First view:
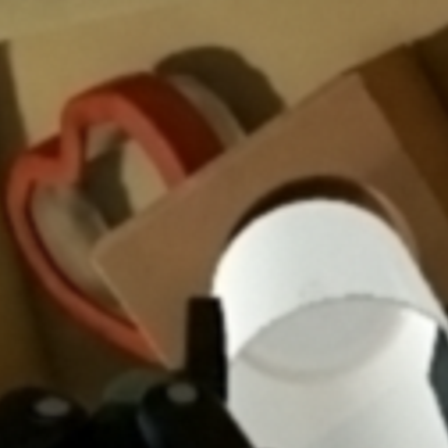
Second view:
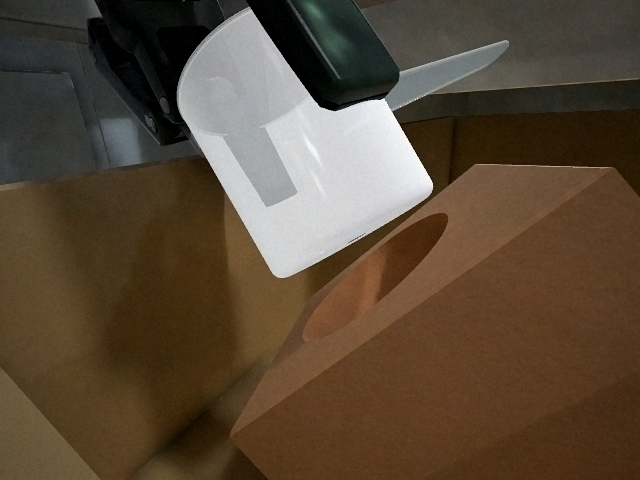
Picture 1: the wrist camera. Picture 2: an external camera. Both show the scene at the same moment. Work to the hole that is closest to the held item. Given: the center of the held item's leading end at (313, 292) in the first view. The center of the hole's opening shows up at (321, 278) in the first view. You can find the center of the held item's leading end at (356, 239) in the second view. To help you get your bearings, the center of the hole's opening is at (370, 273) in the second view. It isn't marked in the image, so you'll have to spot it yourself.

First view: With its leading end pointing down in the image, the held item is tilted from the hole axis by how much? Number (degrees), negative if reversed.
-14

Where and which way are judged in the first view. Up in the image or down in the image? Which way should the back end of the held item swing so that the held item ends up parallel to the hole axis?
up
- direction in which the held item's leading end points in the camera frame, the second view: [0.49, 0.87, -0.09]
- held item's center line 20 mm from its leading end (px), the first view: (325, 337)
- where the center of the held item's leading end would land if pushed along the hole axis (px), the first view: (306, 283)
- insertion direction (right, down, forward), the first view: [-0.02, -0.13, 0.99]

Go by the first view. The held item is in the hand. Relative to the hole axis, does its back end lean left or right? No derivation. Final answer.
left

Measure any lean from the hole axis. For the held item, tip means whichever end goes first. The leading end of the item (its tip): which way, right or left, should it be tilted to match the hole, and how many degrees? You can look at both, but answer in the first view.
Left, 2°
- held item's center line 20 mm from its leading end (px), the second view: (317, 171)
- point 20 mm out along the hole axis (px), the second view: (319, 215)
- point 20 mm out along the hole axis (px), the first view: (338, 298)

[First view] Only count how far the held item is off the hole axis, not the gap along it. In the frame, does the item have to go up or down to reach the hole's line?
It has to go up in the frame.

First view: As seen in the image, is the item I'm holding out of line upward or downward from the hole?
downward
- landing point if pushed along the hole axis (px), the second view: (380, 267)

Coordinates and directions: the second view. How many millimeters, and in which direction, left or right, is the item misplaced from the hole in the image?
3.1 mm, right

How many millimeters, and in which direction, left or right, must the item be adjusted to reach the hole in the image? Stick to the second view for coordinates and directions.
3.1 mm, left

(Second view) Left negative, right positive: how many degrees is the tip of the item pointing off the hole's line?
-12°

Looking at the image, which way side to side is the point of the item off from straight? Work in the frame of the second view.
Left
